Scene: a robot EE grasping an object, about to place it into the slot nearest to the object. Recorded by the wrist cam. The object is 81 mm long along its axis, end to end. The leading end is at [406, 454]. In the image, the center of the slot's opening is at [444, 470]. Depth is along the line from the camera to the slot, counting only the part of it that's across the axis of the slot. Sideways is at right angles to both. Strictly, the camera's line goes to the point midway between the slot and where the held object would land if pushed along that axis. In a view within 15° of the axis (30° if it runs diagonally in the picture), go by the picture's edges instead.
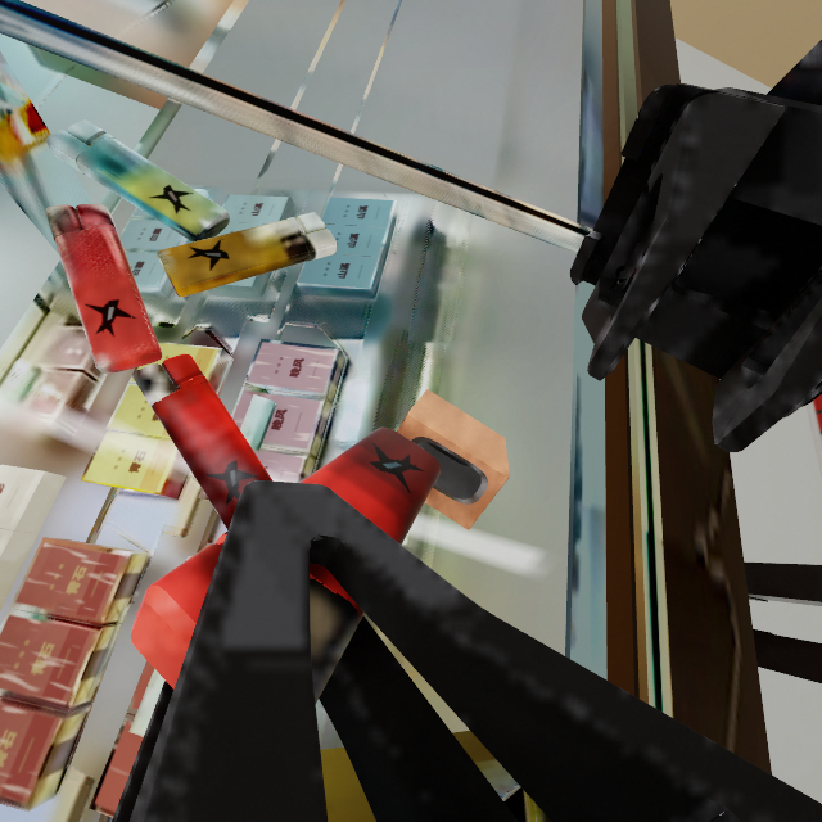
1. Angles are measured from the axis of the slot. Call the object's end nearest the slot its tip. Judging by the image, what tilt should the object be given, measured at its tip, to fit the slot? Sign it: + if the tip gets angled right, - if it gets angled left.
-5°

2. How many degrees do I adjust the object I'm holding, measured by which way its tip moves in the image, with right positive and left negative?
-5°

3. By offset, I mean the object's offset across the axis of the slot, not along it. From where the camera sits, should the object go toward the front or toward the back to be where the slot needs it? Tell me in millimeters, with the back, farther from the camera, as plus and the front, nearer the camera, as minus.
+7 mm

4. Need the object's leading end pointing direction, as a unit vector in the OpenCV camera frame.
[0.26, -0.20, 0.94]

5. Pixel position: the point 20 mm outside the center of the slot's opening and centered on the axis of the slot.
[436, 497]

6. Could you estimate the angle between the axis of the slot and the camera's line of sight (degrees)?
24

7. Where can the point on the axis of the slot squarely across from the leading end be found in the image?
[438, 490]

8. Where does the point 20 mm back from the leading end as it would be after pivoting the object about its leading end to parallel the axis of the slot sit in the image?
[390, 481]

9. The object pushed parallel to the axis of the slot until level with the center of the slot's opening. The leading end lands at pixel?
[415, 438]
